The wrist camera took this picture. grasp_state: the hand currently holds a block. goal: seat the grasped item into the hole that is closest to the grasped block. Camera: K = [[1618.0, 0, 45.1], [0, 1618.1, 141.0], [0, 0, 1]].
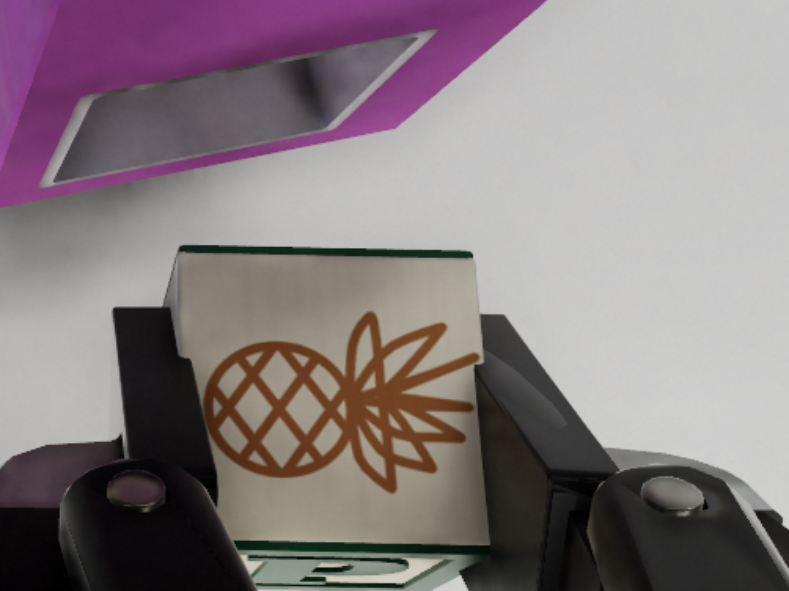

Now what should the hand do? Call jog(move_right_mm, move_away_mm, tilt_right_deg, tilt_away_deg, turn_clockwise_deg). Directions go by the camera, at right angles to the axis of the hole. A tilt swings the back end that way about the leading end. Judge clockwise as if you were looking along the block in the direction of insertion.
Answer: jog(-3.5, -4.8, 12, 11, 5)
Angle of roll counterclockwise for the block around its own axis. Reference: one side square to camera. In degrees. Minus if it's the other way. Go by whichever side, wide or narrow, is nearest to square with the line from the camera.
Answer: -10
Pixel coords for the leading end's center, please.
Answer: (303, 290)
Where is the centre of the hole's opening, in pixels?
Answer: (222, 115)
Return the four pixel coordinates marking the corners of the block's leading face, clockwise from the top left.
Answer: (177, 243), (476, 249), (410, 330), (155, 325)
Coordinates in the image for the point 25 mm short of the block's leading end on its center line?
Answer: (313, 527)
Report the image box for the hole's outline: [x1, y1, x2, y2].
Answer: [51, 36, 420, 183]
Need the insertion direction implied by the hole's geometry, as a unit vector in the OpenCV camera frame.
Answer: [-0.22, -0.95, 0.24]
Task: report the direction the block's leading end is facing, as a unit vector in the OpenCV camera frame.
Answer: [0.02, -0.93, 0.38]
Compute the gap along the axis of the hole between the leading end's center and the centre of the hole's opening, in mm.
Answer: 19.8 mm
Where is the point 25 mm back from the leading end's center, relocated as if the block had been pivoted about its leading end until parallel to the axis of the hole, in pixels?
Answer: (366, 523)
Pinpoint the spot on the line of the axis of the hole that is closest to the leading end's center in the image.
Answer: (269, 293)
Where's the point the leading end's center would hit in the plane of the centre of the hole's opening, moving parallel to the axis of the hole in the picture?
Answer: (256, 116)
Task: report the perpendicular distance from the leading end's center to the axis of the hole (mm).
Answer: 6.0 mm
